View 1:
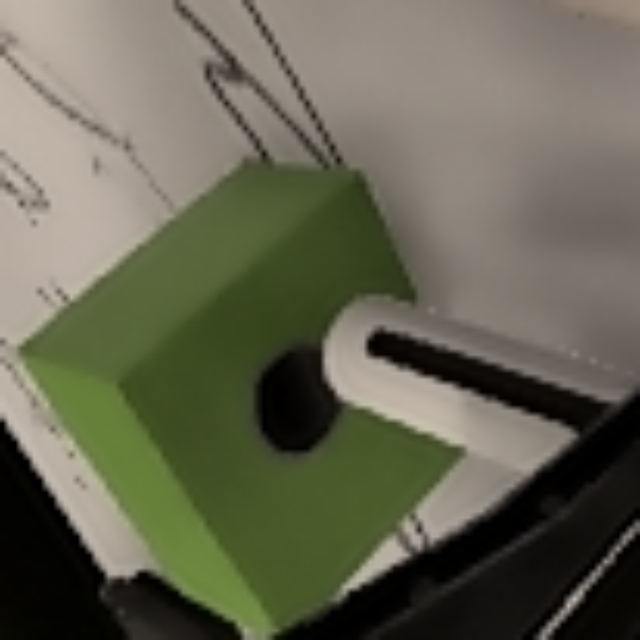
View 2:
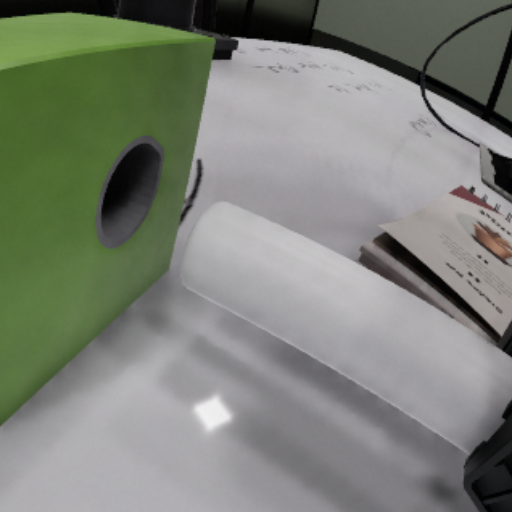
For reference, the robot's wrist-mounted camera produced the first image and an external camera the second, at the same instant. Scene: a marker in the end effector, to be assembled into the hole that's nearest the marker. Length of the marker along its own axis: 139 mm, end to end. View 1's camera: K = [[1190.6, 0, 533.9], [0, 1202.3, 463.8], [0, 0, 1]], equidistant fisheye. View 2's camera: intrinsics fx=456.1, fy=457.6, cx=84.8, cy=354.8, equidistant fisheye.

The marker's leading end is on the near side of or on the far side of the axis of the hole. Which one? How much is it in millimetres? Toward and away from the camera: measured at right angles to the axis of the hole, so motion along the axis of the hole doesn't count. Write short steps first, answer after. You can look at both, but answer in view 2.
View 2: leading end at [200, 242], hole at [132, 191]
View 1: leading end at [361, 347], hole at [298, 399]
Let g be the gap along the axis, d the offset away from view 2's camera, and s the offset downward in view 2
s ≈ 3.4 mm
In view 2 it looks 14.5 mm out along the axis: 0.9 g + 0.43 d - 0.01 s = 14.5
In view 1 it looks -10.3 mm across the axis (down is positive): -0.93 d - 0.37 s = -10.3
Solving: g = 11.5 mm, d = 9.7 mm
So: Far side, 9.7 mm
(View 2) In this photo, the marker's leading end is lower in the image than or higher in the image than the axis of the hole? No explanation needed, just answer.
Lower
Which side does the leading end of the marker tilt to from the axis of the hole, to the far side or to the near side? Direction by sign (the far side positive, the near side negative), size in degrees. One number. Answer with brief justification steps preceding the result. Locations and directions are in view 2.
Leading end at [200, 242]
50 mm back along its center line: [454, 381]
If it were straight, that would be at [448, 379]
The difference has a component of 7.7 px to the near side
At about 1.96 px/mm, that's 7.7 / 1.96 = 3.9 mm
Its tail end leans asin(3.9 / 50) = 4° that way, so its leading end points to the far side
So: 4
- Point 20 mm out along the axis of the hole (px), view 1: [381, 423]
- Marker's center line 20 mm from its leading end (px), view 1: [451, 379]
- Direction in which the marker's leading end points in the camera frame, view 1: [-0.74, -0.29, 0.60]
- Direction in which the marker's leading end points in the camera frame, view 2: [-0.76, -0.48, 0.43]
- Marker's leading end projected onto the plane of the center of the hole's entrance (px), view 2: [146, 217]
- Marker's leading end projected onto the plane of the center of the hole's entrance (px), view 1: [315, 336]
